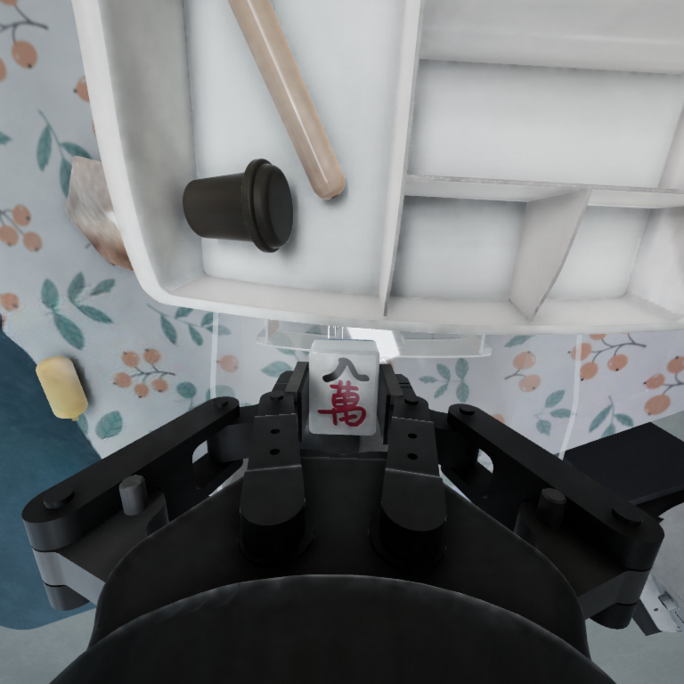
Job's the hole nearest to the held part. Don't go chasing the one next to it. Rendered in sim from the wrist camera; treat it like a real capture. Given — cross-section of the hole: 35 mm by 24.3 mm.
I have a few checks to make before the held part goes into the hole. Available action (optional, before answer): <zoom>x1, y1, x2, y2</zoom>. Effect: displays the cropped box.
<zoom>260, 310, 440, 490</zoom>
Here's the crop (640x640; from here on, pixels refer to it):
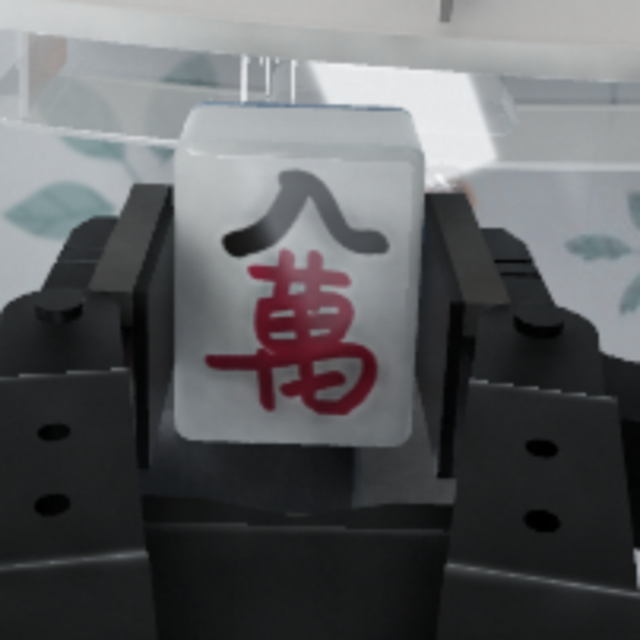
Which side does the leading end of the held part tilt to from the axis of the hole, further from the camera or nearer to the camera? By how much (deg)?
1.8 degrees nearer
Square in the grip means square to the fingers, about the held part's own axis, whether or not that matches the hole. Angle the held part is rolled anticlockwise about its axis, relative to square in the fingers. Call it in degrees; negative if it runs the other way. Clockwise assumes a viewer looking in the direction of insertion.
-0.4
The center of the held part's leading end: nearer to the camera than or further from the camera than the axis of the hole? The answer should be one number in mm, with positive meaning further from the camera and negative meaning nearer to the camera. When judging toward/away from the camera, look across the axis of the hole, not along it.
+1.7
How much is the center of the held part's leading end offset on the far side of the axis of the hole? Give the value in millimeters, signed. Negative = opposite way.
+1.7
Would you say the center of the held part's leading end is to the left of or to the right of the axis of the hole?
Right
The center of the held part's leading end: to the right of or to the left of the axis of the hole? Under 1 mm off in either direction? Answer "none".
Right
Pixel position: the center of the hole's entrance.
(240, 458)
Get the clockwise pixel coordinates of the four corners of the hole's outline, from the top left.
(131, 408), (357, 416), (365, 515), (106, 506)
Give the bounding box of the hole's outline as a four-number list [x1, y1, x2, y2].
[106, 408, 365, 515]
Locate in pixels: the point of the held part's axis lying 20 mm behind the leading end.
(296, 279)
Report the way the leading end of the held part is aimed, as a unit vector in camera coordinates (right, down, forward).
[-0.02, 0.96, 0.27]
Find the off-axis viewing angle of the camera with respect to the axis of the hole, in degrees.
55.9
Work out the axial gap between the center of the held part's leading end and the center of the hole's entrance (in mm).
7.6
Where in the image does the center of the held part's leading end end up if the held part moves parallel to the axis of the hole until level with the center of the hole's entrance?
(291, 453)
